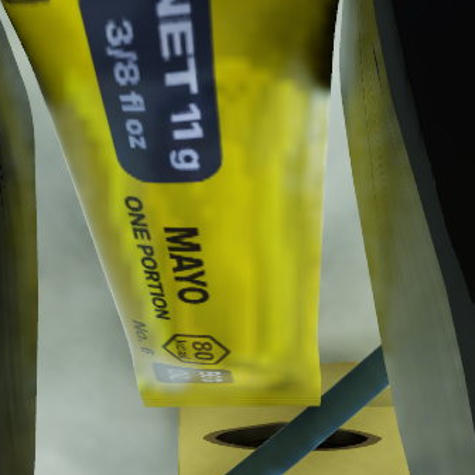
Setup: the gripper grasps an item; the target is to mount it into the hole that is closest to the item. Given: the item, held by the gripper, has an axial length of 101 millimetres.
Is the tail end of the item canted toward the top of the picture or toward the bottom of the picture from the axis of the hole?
Up
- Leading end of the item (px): [231, 405]
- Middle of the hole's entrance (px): [291, 436]
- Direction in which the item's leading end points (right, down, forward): [0.15, 0.49, 0.86]
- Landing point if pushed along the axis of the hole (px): [236, 439]
